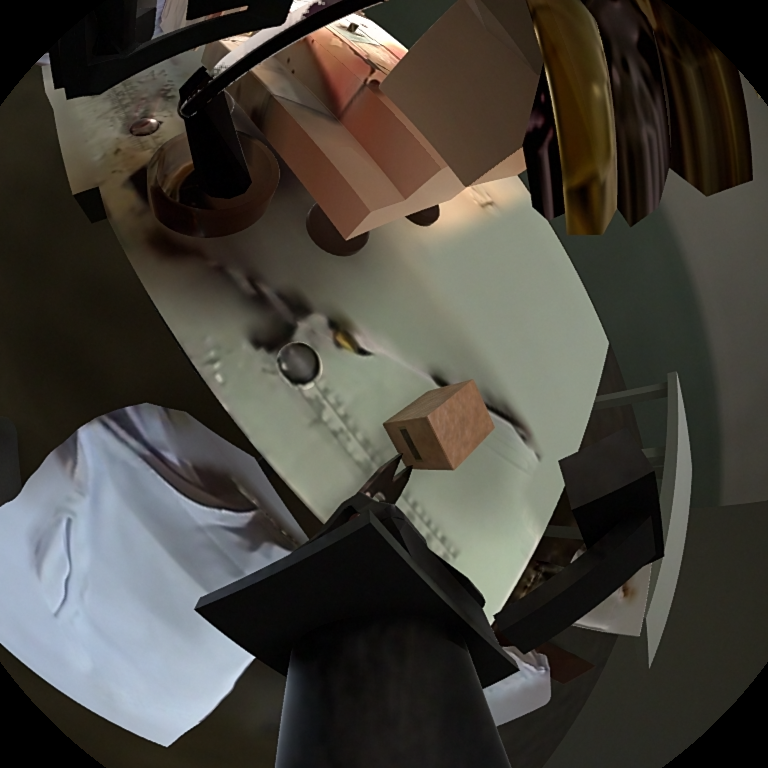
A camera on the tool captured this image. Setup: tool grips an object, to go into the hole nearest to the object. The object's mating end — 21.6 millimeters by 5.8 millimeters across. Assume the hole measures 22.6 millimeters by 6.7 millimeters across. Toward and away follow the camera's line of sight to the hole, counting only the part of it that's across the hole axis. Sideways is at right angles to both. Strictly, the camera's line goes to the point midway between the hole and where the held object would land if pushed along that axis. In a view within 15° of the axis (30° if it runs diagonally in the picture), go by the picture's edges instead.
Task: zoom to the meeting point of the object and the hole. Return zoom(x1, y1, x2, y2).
zoom(350, 410, 470, 530)
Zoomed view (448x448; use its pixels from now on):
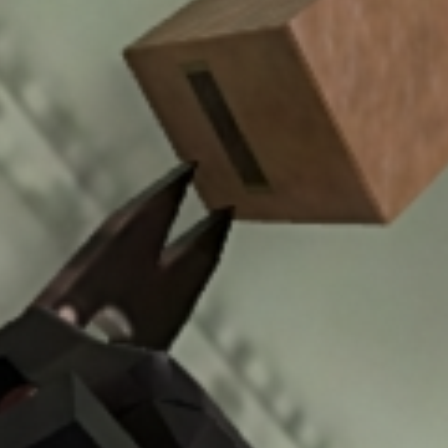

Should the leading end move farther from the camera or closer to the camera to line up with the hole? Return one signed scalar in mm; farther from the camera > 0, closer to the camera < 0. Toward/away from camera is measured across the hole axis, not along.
-12

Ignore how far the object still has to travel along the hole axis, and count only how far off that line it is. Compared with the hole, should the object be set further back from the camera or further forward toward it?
Further forward

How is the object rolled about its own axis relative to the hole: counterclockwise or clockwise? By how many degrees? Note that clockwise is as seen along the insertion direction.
counterclockwise, 3°

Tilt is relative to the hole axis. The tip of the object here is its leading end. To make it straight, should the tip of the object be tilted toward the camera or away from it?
The tip should be tilted 3° toward the camera.

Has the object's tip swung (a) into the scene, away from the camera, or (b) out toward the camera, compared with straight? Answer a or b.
a

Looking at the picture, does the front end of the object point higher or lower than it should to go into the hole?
higher
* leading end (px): (208, 184)
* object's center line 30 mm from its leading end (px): (114, 310)
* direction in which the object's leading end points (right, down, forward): [0.54, -0.55, 0.64]
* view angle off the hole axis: 58°
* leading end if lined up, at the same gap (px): (216, 138)
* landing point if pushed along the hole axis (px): (219, 175)
